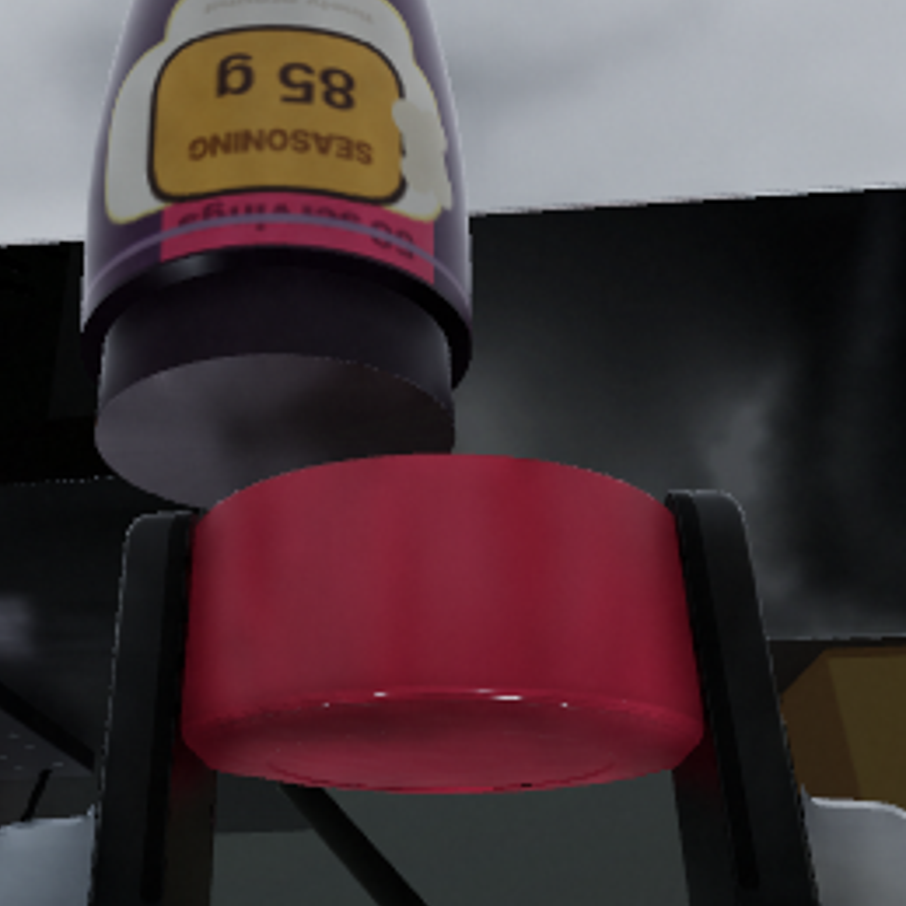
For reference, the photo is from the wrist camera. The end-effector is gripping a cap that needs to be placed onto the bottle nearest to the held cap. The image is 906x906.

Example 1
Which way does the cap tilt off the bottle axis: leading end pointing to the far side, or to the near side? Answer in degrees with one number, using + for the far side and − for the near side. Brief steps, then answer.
If it were straight, the cap would be seen about 69° from end-on
It's seen about 71° from end-on
Its rear end leans 71 - 69 = 2° to the far side, so its leading end points to the near side
So: -2
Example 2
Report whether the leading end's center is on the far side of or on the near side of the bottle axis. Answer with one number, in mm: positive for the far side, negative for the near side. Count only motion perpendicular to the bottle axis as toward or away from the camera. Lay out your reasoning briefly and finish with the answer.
Leading end at [433, 549], bottle at [276, 445]
Gap along the axis ≈ 16.5 mm
Pushed straight on, it lands at [423, 407]
Its miss has a component of 34.2 px to the near side
Scale that way ≈ 3.97 px/mm
Offset = 34.2 / 3.97 = 8.6 mm
So: -8.6
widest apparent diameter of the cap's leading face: 486 px
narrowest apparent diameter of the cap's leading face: 165 px
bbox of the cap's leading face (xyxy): [192, 452, 678, 616]
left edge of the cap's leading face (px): [194, 547]
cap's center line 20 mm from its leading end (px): [439, 753]
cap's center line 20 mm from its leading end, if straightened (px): [446, 751]
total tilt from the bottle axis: 3 degrees
